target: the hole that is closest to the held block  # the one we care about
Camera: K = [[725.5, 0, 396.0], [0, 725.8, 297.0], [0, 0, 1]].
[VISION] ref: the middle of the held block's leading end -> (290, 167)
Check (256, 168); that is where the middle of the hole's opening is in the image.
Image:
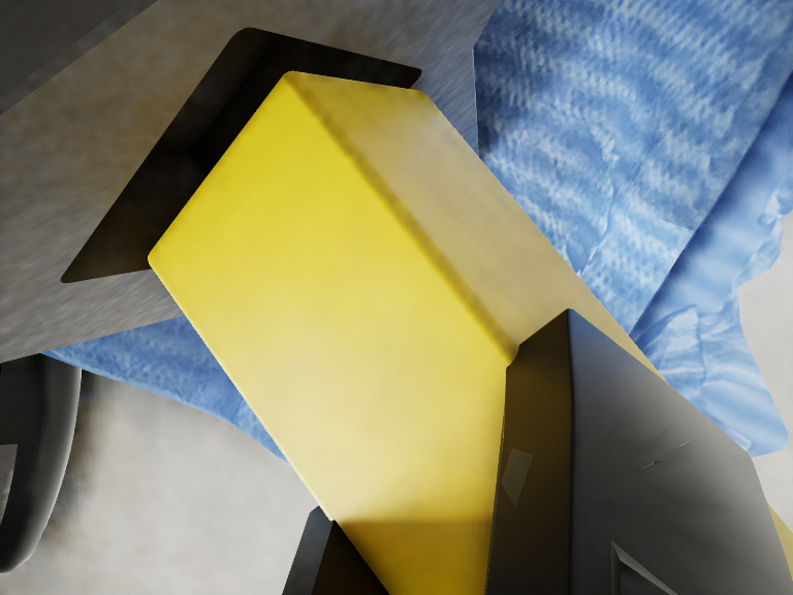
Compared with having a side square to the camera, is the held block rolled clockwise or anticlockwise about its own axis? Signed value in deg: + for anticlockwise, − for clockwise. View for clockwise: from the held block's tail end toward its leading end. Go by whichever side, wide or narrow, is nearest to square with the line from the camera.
29

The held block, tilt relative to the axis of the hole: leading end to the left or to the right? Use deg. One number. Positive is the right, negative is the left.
0

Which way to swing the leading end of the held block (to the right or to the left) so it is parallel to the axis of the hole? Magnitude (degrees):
0°

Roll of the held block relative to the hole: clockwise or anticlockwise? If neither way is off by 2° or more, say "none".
none

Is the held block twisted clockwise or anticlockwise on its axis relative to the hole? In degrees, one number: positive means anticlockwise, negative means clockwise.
1

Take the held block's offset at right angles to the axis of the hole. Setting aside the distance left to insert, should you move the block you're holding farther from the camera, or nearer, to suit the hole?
Nearer

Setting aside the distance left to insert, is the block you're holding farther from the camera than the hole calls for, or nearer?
Farther

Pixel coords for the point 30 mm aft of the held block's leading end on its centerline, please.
(456, 382)

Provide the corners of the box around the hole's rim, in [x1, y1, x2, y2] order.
[55, 24, 425, 285]

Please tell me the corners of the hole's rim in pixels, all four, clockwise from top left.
(240, 24), (425, 70), (265, 249), (55, 285)

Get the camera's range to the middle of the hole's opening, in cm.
7.9 cm

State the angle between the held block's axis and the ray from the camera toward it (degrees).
67°

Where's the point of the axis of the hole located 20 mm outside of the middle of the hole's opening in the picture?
(369, 318)

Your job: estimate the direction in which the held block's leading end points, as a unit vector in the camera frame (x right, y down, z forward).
[-0.60, -0.78, 0.18]

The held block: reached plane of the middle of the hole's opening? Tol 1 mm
Yes

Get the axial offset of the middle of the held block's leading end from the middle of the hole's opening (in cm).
0.01 cm

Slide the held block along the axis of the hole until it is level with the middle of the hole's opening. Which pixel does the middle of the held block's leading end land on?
(289, 166)

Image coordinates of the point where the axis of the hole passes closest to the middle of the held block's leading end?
(257, 169)

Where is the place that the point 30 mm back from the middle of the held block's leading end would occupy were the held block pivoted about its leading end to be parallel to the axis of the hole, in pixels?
(455, 383)
